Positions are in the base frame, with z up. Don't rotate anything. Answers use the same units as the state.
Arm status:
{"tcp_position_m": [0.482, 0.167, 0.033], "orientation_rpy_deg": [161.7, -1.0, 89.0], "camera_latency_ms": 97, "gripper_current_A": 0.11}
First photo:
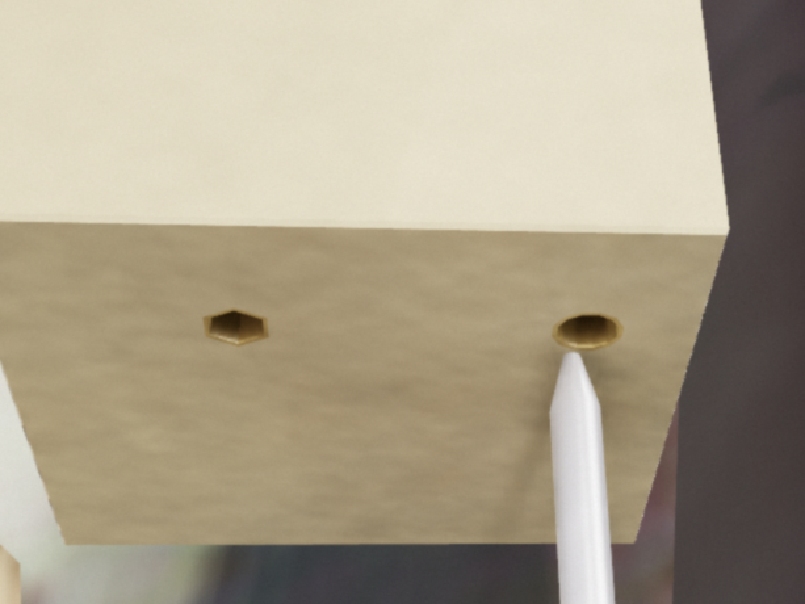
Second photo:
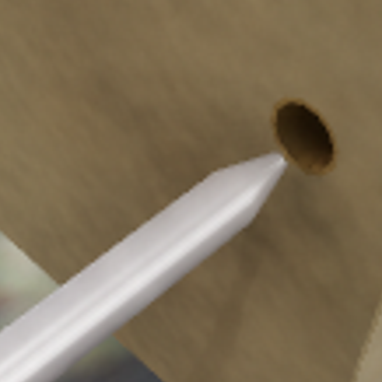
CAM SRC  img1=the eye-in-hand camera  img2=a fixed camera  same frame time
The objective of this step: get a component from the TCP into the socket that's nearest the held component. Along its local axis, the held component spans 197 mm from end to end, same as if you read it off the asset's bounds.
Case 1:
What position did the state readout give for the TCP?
[0.482, 0.167, 0.033]
